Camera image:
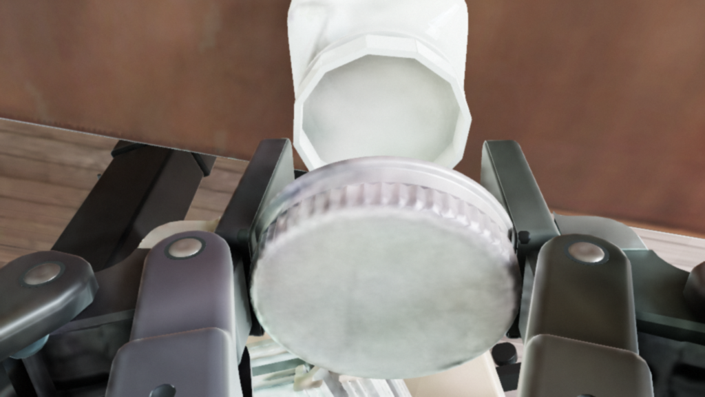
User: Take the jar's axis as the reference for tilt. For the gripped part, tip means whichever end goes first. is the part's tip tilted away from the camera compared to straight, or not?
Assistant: no
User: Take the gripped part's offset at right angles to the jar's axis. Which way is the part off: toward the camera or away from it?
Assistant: Away from the camera, 3.7 mm.
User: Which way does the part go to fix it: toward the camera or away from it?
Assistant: Toward the camera, 3.7 mm.
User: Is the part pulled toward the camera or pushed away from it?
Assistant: pushed
